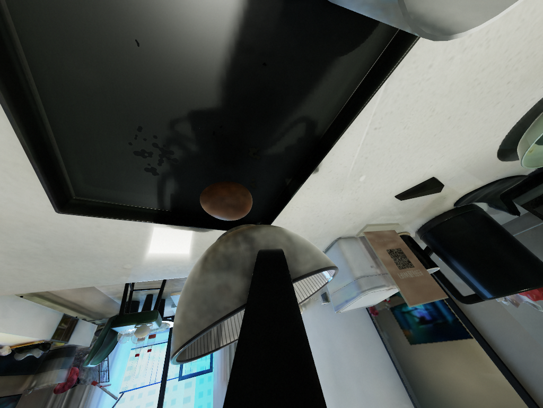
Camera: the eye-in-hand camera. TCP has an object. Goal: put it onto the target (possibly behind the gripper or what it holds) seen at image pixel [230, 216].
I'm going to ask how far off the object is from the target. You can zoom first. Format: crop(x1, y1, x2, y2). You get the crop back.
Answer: crop(200, 190, 300, 290)
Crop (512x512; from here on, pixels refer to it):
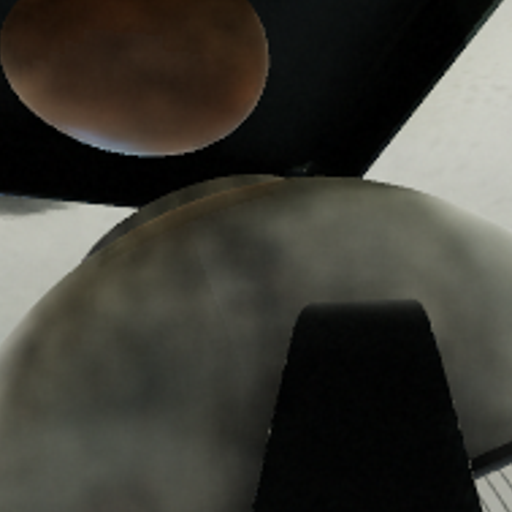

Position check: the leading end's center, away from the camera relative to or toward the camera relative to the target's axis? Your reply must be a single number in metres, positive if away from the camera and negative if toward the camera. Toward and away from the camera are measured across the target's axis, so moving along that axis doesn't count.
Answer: -0.001

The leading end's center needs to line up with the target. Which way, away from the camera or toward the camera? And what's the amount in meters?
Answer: Away, 0.001 m

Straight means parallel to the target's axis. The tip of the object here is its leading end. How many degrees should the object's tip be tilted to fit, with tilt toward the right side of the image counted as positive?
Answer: 14°

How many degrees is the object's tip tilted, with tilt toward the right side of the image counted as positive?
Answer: -14°

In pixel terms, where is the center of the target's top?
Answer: (158, 132)

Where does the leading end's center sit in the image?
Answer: (200, 257)

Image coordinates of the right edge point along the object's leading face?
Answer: (316, 219)

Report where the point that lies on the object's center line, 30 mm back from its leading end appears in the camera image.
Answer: (260, 412)

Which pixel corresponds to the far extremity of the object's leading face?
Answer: (203, 317)

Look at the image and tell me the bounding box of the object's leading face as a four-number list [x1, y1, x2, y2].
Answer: [71, 174, 316, 331]

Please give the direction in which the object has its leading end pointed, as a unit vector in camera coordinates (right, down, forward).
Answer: [-0.43, -0.69, 0.58]

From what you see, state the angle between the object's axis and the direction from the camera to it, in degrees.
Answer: 60°

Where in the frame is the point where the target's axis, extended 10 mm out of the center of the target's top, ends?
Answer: (160, 173)

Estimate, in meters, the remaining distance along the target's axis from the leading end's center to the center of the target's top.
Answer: 0.030 m

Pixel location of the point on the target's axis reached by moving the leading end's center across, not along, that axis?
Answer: (164, 264)

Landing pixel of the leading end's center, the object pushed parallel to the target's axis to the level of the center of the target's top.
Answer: (190, 127)
